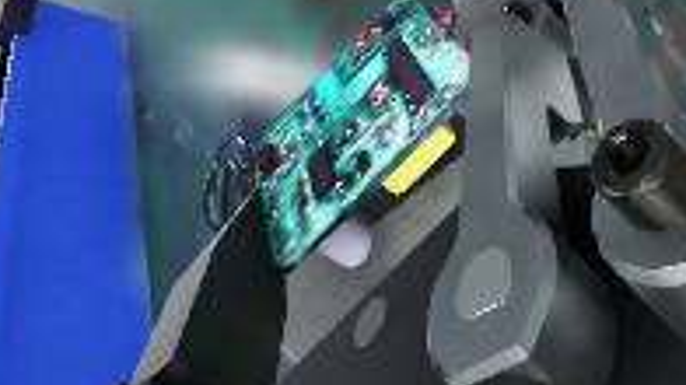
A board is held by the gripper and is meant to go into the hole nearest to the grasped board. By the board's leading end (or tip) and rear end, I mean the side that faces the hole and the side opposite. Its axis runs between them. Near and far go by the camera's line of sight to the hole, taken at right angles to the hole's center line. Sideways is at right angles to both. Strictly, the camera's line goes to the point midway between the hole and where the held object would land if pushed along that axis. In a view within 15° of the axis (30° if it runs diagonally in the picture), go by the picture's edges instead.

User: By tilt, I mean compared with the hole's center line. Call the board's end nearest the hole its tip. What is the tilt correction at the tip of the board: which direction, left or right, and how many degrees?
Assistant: Left, 8°
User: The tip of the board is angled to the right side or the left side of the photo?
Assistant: It is angled to the right side.
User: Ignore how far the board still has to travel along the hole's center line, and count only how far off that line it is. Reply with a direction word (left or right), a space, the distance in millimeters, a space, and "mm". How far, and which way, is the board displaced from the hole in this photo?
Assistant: right 1.6 mm
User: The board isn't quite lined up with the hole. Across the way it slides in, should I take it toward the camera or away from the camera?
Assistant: away
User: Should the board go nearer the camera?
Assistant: No
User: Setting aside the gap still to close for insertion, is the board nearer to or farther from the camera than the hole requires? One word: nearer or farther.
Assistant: nearer
